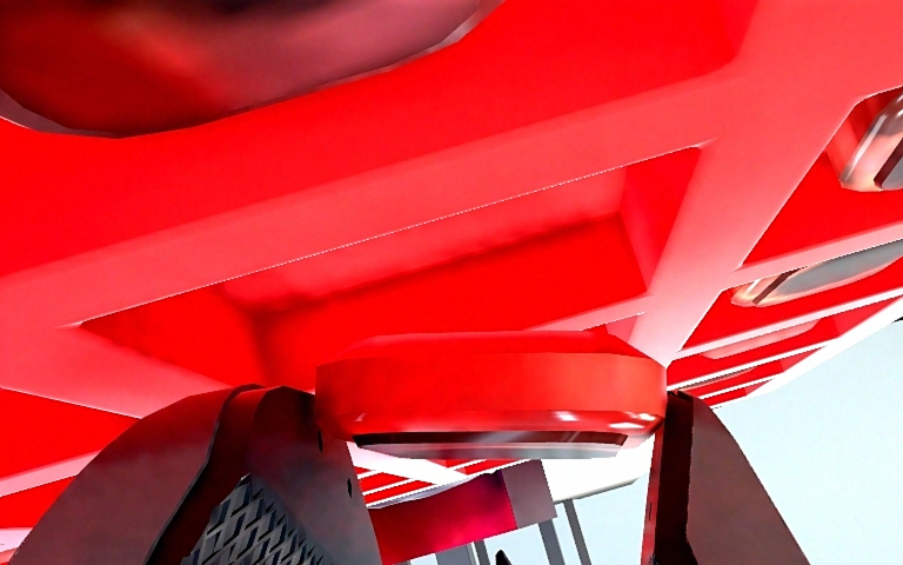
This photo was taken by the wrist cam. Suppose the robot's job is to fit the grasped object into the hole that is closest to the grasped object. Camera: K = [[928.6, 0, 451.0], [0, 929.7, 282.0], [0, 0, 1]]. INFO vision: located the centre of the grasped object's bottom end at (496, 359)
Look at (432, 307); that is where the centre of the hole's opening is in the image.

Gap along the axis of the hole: 7 mm

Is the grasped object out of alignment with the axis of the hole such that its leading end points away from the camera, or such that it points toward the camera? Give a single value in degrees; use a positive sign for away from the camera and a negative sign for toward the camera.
-1

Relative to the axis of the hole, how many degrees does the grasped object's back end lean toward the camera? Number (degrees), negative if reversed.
-1
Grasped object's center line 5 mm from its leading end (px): (497, 408)
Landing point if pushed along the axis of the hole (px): (478, 296)
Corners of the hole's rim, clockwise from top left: (73, 328), (715, 137), (647, 294), (269, 404)
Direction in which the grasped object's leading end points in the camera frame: [0.00, -0.97, 0.23]
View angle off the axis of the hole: 76 deg

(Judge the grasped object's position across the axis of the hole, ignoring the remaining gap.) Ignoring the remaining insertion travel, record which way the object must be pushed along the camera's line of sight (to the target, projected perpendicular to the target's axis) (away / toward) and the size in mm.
Toward, 1 mm

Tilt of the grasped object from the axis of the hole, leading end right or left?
Right
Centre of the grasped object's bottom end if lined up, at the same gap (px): (450, 371)
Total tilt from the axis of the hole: 16 deg
